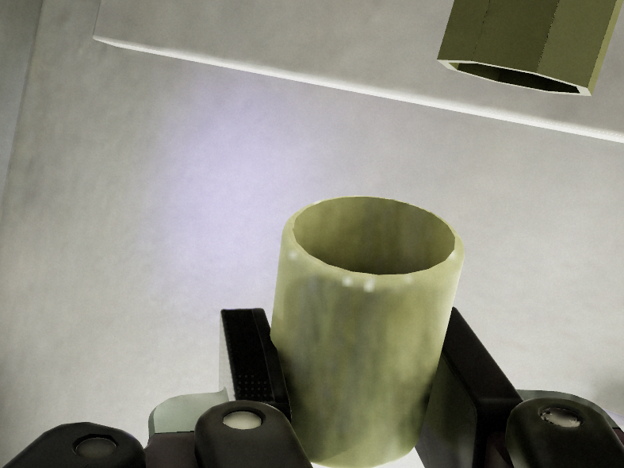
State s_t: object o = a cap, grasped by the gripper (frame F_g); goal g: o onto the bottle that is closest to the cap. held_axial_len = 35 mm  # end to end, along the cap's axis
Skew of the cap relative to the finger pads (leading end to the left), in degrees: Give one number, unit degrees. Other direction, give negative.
-1
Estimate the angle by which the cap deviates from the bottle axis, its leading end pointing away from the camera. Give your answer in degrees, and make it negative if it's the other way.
-26
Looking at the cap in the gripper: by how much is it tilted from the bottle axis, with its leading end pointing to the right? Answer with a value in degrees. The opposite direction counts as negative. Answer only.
-6
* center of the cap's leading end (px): (373, 232)
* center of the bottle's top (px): (513, 77)
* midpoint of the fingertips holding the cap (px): (331, 360)
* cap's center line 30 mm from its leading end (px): (348, 401)
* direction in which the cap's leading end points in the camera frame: [-0.02, -0.81, -0.59]
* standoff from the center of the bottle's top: 24.3 mm
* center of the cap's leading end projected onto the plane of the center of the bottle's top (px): (424, 55)
